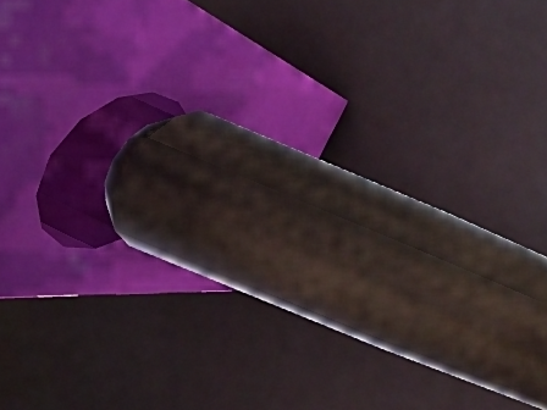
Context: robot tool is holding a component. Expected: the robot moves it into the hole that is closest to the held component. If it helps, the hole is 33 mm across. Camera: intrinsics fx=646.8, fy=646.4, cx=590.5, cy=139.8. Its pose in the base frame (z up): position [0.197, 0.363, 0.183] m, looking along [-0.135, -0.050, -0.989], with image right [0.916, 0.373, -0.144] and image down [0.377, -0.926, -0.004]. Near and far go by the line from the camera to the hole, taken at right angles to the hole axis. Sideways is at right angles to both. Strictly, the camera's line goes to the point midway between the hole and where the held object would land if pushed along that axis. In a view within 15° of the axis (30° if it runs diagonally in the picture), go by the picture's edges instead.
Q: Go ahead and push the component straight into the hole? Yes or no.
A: No. Swing the component's tail end 2.2 degrees down in the image and 4.7 degrees towards the camera, pivoting on its leading end. Move the component 3 mm down in the image and 1 mm towards the camera. Then guide it straight in.
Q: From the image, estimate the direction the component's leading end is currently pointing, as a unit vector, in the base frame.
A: [-1.00, -0.01, 0.09]
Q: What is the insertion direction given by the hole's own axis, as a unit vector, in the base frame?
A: [-1.00, 0.00, 0.00]
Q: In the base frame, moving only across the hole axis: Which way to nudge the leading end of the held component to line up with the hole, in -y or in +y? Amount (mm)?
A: -y, 2 mm
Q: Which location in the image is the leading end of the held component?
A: x=148, y=167
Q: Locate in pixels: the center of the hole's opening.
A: x=124, y=170
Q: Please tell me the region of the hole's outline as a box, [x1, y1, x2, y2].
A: [36, 92, 192, 247]
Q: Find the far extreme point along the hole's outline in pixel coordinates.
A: x=174, y=193
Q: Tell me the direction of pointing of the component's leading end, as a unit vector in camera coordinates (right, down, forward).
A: [-0.93, -0.37, 0.05]
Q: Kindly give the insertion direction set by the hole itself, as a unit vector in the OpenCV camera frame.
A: [-0.92, -0.38, 0.14]
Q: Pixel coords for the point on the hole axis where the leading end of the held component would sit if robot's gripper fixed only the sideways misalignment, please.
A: x=135, y=176
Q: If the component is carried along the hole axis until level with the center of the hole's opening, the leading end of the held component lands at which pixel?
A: x=137, y=162
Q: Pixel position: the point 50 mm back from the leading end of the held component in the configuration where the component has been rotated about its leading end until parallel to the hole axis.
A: x=368, y=269
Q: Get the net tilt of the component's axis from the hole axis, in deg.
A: 5.2 degrees
